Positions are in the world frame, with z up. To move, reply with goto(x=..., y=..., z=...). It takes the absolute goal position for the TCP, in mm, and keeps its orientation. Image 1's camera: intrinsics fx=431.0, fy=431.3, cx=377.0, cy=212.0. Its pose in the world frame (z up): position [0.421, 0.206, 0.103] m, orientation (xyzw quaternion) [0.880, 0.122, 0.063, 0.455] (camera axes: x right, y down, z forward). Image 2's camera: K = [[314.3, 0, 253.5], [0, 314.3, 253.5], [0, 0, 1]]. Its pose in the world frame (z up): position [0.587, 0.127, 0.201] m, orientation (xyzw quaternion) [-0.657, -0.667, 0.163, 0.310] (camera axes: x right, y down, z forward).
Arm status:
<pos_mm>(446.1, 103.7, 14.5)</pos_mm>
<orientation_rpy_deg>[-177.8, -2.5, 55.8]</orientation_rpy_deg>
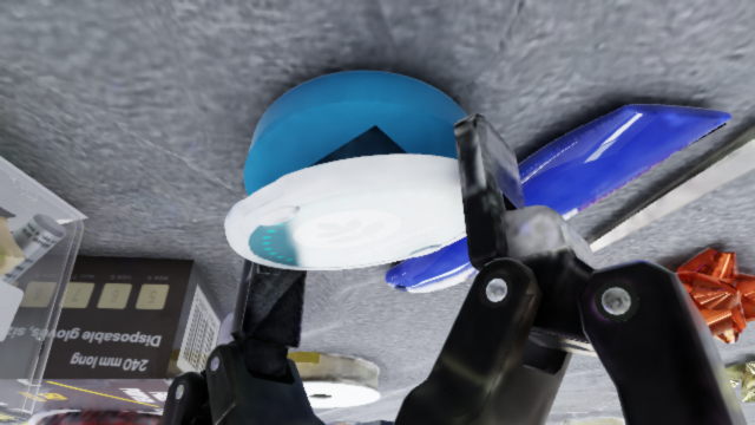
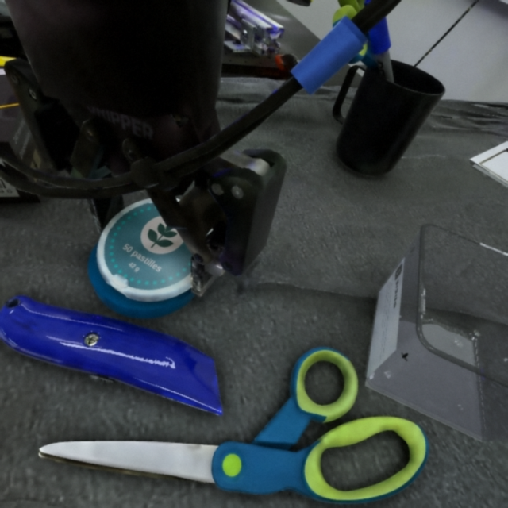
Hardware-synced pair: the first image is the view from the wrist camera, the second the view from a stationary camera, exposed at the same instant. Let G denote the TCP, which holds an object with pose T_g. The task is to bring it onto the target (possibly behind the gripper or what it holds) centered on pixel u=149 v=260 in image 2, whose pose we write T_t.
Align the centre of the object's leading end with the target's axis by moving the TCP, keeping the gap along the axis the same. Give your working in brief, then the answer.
Now at (446.1, 103.7, 14.5)
Move by (2.0, -5.7, 0.0)
x: 446.1 + 2.0 = 448.1
y: 103.7 - 5.7 = 98.0
z: 14.5 + 0.0 = 14.5
So: goto(x=448.1, y=98.0, z=14.5)
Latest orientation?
[-177.8, -2.5, 55.8]
